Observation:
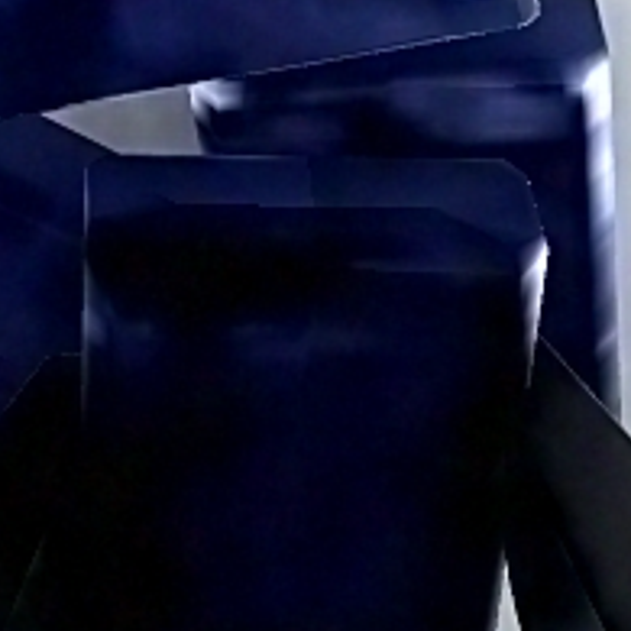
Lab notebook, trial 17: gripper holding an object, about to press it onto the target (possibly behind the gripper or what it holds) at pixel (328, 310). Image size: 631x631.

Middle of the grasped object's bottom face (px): (287, 382)
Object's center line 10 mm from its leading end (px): (294, 473)
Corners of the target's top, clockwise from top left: (204, 102), (395, 90), (437, 492), (271, 499)
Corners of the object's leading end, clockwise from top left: (85, 144), (517, 149), (462, 590), (80, 591)
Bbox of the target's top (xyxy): [204, 90, 437, 499]
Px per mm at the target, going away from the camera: 8.7
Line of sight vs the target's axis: 45°
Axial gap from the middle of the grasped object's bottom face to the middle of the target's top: 6.3 mm
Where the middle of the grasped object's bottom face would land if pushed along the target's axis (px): (289, 325)
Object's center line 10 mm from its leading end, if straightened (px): (282, 482)
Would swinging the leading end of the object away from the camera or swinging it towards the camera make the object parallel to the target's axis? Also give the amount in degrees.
Towards, 5°
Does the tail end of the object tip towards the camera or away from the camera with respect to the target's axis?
Towards
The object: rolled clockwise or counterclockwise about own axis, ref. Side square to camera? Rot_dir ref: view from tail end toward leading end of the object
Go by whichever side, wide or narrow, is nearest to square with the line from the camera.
Clockwise
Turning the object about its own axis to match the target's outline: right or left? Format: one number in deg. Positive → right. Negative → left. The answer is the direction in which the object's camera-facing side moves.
-9
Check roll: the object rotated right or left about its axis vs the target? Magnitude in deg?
Right, 9°
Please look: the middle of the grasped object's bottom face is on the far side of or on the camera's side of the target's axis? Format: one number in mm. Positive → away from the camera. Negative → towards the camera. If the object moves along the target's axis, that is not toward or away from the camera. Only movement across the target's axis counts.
1.9
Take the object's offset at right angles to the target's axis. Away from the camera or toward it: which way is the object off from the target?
away
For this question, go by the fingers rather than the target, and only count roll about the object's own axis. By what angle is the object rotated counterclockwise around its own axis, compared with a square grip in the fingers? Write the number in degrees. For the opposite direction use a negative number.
-6
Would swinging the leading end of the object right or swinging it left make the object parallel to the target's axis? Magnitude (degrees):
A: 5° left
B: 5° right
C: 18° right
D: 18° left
B
